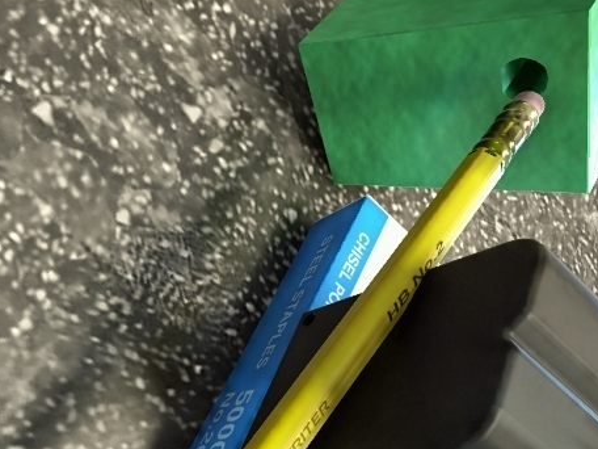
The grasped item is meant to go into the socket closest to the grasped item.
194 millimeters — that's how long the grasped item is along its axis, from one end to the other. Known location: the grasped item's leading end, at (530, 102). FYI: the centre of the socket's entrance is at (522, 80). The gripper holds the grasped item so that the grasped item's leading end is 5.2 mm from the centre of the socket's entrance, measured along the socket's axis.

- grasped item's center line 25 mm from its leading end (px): (473, 179)
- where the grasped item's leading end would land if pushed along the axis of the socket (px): (538, 89)

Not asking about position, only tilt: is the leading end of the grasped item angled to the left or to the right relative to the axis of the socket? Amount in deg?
2 deg right

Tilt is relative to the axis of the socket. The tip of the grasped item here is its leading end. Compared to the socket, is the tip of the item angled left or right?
Right.

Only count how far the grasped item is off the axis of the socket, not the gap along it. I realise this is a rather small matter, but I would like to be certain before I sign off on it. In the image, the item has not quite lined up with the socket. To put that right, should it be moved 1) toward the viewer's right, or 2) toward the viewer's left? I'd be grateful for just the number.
2

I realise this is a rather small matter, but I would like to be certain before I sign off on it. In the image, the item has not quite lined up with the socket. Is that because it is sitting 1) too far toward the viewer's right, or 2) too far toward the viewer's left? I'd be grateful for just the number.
1

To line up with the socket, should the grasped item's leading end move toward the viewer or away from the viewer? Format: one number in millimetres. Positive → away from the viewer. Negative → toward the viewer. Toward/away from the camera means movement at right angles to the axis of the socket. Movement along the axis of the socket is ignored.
-0.3

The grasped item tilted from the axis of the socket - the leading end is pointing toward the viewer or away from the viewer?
toward

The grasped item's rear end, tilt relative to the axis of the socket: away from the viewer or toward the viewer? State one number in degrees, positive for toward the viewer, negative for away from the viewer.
-6
